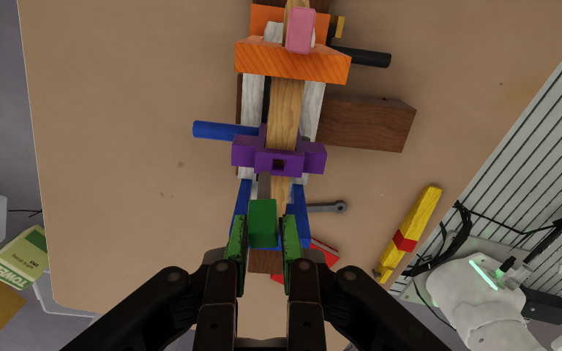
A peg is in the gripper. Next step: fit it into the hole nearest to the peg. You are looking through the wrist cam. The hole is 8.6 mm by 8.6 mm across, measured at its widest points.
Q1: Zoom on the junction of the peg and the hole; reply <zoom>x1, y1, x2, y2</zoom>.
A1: <zoom>210, 120, 310, 220</zoom>
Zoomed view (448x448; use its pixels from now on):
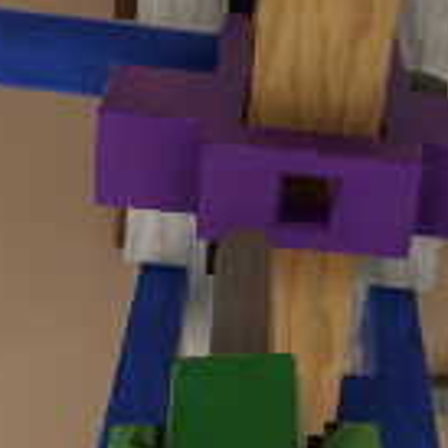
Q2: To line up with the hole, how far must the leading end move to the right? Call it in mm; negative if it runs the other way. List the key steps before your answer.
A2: Leading end at (247, 240), hole at (308, 202)
Gap along the axis ≈ 18.8 mm
Pushed straight in, it lands at (252, 185)
Its miss has a component of 56.5 px to the left
Scale that way ≈ 6.12 px/mm
Offset = 56.5 / 6.12 = 9.2 mm
Answer: 9.2
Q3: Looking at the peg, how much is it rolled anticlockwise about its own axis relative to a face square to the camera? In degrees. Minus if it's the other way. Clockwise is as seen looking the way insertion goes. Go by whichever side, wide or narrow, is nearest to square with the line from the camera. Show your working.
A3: Across its leading end, its midline runs from (227, 241) to (267, 239)
Square to the camera, that would run from (227, 239) to (267, 241)
So it's rolled about 8° anticlockwise
Answer: 8
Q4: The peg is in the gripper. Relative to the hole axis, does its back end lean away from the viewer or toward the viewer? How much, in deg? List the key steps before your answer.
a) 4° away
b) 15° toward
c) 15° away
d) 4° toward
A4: If it were straight, the peg would be seen about 29° from end-on
It's seen about 44° from end-on
Its back end leans 44 - 29 = 15° away from the viewer, so its leading end points toward the viewer
Answer: c
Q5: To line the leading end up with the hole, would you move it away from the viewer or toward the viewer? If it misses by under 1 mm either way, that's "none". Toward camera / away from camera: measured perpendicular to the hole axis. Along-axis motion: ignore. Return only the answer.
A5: away
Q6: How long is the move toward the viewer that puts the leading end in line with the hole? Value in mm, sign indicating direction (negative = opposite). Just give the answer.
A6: -2.7
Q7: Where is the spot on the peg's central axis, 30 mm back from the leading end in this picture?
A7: (240, 398)
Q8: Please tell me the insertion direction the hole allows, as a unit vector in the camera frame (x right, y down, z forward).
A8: [-0.01, -0.48, 0.88]
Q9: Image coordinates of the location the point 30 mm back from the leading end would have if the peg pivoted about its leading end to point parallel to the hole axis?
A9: (238, 353)
